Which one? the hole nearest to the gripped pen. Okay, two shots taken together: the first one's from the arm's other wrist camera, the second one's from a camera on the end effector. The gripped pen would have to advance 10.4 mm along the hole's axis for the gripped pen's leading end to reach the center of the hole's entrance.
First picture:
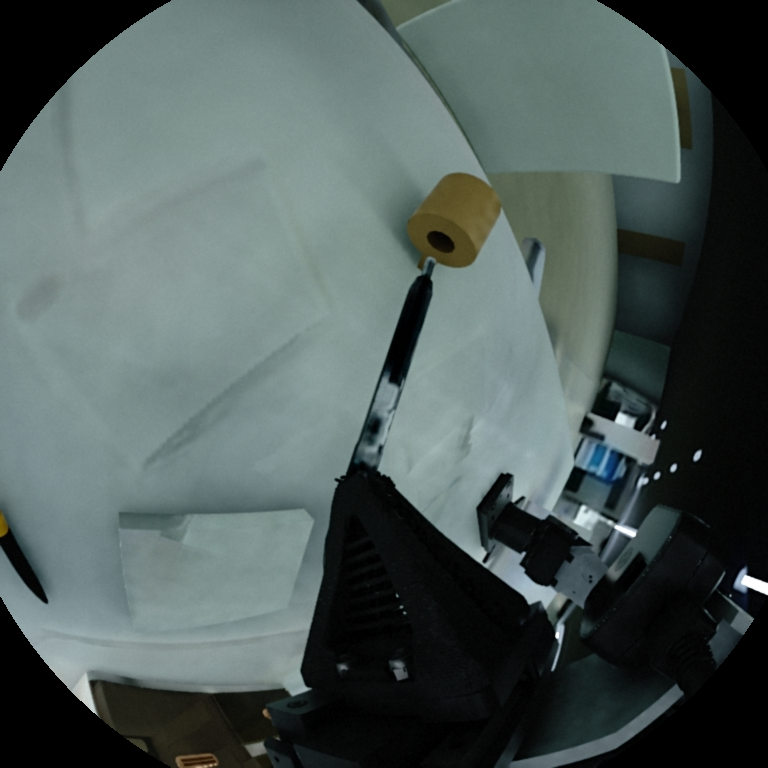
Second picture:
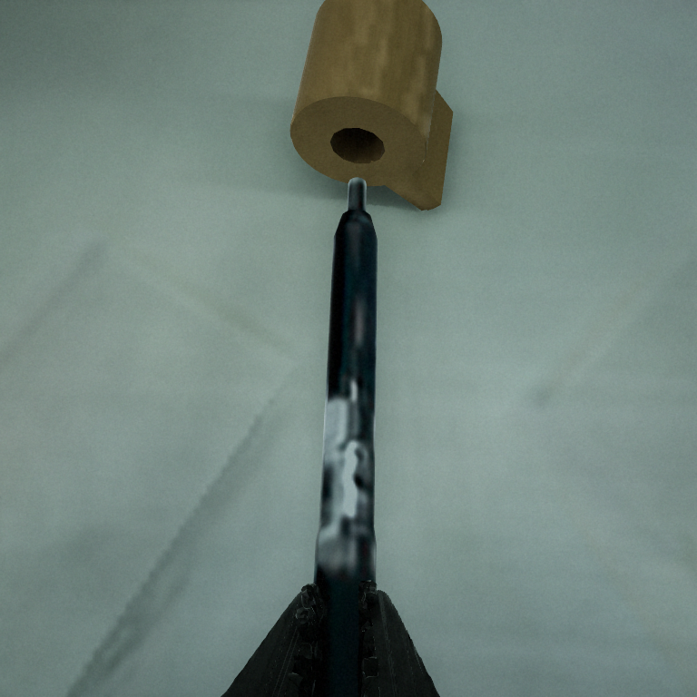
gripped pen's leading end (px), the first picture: (431, 260)
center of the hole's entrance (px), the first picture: (440, 242)
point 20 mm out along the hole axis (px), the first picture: (420, 272)
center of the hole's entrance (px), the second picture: (357, 146)
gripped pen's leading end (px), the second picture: (357, 183)
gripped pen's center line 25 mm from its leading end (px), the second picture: (354, 265)
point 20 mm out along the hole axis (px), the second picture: (344, 214)
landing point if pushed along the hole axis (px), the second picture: (363, 149)
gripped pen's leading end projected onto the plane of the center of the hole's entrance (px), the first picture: (440, 244)

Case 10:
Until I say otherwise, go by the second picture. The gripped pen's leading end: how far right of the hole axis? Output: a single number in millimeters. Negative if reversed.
+1.7

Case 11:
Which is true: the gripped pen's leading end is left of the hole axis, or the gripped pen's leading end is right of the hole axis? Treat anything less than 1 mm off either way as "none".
right

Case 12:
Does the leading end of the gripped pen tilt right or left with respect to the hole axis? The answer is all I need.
left

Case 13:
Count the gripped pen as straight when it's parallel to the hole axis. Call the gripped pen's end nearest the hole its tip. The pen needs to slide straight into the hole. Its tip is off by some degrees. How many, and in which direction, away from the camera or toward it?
10 degrees, away from the camera.

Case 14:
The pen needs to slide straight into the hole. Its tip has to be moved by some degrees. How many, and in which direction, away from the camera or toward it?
10 degrees, toward the camera.

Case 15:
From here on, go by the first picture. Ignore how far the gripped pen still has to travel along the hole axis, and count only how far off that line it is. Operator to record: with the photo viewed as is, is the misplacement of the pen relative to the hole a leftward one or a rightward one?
Rightward
